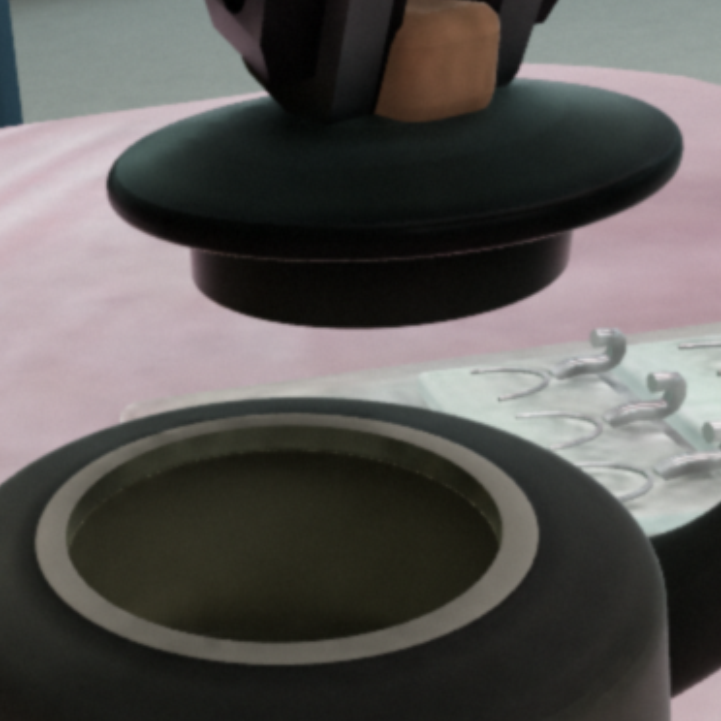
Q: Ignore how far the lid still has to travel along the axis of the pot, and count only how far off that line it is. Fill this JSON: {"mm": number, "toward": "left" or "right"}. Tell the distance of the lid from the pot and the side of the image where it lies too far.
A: {"mm": 10.6, "toward": "right"}
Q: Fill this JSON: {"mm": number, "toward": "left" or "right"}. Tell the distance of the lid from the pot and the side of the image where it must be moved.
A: {"mm": 10.6, "toward": "left"}
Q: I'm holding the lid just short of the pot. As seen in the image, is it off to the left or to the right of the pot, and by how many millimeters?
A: To the right, 10.6 mm
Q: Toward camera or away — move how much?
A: 16.1 mm toward the camera.
